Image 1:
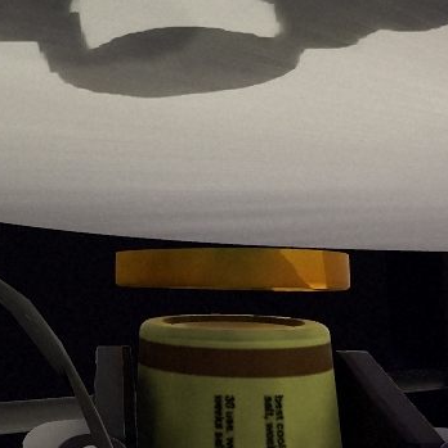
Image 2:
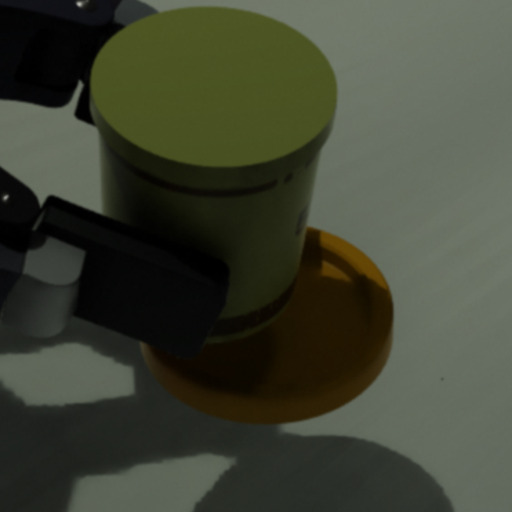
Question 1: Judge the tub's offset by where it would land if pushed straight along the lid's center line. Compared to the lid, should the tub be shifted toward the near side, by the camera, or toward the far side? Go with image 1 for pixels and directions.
Toward the far side, 12.9 mm.

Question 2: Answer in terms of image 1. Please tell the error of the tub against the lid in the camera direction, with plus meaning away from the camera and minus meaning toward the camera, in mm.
-12.9 mm

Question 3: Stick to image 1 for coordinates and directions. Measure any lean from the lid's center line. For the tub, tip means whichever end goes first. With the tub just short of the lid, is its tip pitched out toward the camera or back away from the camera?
Out toward the camera
